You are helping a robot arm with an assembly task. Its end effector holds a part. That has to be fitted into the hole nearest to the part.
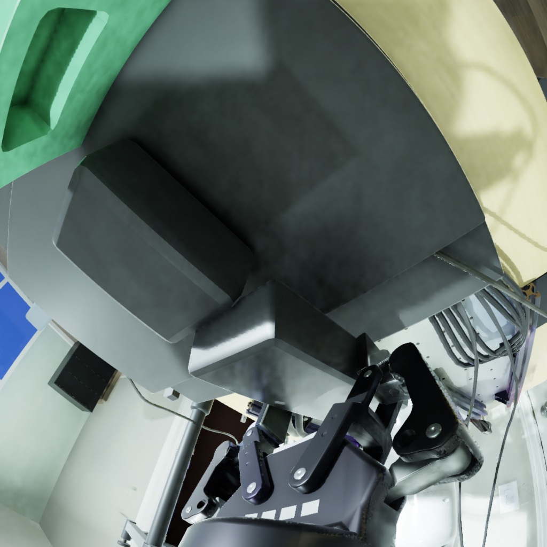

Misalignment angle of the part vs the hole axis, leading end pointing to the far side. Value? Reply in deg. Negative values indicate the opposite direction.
-10
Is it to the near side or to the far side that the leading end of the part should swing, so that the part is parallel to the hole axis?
Far side
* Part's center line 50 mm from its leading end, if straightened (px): (293, 378)
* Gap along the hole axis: 132 mm
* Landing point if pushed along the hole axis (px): (26, 146)
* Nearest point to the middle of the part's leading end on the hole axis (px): (278, 297)
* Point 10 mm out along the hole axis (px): (60, 93)
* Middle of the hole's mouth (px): (47, 81)
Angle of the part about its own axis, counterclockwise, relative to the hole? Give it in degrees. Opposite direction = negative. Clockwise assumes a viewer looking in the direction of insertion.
-1
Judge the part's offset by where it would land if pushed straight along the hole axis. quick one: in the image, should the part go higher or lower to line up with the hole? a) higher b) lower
a
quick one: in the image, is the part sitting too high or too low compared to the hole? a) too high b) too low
b
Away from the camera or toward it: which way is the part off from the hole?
away
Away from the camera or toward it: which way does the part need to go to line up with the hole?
toward
